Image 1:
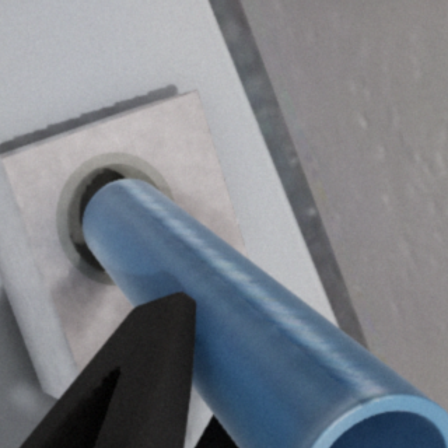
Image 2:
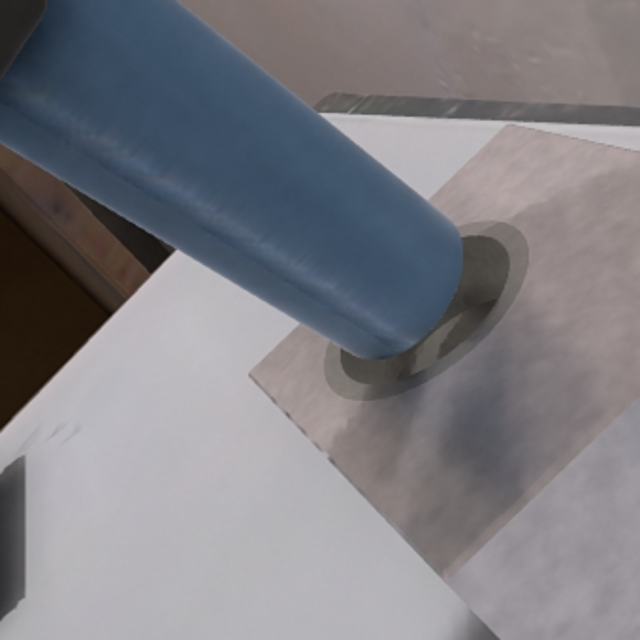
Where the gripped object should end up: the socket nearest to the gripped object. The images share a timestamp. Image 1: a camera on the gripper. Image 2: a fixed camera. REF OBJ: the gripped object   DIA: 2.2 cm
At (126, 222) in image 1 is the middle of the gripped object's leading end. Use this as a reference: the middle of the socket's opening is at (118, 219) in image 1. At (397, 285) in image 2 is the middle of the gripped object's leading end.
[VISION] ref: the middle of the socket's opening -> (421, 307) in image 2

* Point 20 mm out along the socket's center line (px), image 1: (156, 218)
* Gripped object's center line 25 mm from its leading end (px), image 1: (156, 253)
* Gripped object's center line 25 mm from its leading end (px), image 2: (264, 192)
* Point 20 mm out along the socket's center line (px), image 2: (335, 199)
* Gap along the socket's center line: 5.4 mm
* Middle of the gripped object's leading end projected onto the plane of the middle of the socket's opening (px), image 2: (419, 313)
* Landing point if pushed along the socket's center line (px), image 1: (117, 223)
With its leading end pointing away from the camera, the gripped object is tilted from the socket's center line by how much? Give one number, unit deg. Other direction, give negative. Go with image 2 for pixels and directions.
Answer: 14
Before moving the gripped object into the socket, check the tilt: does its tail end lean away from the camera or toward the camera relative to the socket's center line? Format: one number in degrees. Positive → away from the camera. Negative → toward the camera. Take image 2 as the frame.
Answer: -14
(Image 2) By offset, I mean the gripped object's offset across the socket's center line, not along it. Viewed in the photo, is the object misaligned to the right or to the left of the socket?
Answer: Left
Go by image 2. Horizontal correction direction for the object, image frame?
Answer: right
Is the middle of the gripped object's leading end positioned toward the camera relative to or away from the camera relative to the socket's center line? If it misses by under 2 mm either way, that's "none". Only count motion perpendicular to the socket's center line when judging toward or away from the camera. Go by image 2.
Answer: none
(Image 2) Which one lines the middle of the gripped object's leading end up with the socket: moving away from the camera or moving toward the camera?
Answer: Away
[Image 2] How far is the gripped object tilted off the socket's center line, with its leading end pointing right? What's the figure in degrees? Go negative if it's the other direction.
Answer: 12
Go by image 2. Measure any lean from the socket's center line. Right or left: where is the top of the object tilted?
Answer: left
